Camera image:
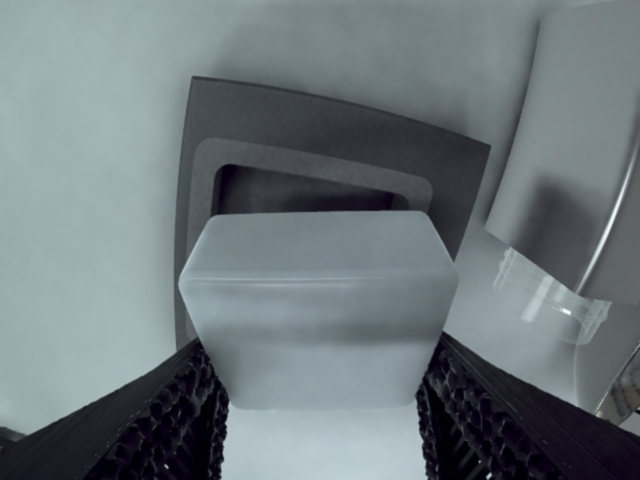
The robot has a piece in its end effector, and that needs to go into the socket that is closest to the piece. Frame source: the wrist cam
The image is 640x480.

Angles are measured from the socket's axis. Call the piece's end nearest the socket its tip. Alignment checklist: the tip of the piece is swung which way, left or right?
right
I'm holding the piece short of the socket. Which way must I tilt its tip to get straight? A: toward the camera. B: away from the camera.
B
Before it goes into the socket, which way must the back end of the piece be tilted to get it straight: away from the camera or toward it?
The back end must be tilted 10° toward the camera.
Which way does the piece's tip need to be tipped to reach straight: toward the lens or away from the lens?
Away from the lens, by 10°.
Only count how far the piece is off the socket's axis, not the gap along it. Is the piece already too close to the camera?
No
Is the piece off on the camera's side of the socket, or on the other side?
the other side
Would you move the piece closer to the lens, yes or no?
Yes
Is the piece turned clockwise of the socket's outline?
No.
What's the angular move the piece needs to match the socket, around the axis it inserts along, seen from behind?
14 degrees clockwise
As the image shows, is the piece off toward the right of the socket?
Yes
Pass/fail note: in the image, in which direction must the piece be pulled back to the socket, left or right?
Left
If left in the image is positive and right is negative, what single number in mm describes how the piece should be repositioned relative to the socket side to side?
+4 mm
